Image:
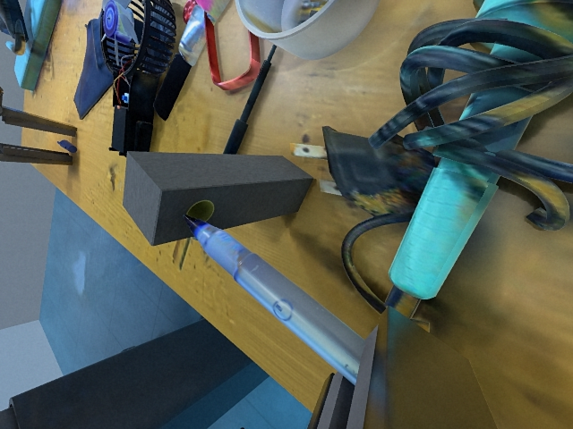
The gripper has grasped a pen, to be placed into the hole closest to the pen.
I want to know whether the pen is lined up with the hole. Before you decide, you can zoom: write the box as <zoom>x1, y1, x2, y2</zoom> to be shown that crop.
<zoom>100, 150, 250, 300</zoom>
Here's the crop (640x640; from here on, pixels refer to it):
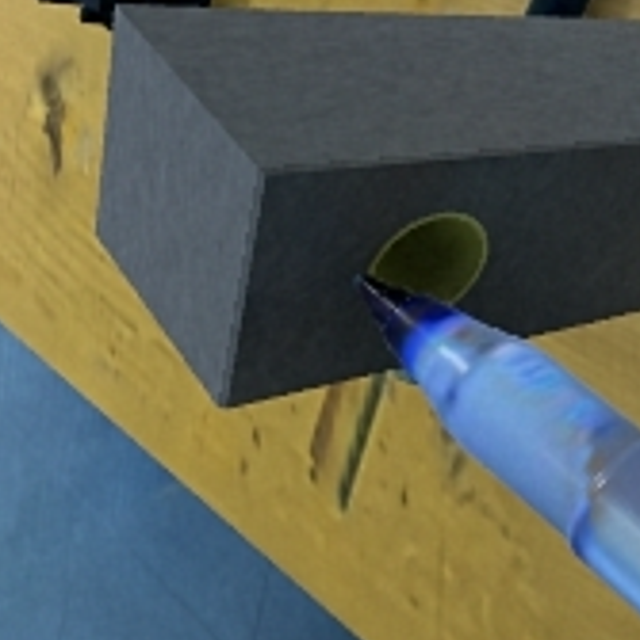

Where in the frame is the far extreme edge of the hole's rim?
[453, 298]

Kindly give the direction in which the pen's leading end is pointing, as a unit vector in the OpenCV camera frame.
[-0.78, -0.55, 0.31]

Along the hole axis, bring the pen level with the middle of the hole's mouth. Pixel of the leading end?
[356, 275]

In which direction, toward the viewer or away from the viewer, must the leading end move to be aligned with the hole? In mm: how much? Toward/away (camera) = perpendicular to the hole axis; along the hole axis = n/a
4.7 mm away

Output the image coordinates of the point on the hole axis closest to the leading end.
[429, 269]

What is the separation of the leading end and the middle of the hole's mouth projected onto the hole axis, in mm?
0.1

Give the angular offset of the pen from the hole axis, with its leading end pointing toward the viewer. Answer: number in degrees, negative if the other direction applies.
+8

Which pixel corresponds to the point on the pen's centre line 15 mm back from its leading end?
[490, 387]

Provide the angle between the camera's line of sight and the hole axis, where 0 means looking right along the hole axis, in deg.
49

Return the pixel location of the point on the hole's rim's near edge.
[401, 236]

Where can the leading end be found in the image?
[357, 276]

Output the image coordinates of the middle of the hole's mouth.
[428, 268]

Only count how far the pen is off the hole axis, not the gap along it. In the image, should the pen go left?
No

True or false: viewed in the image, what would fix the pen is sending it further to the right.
True

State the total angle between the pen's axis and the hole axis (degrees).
10
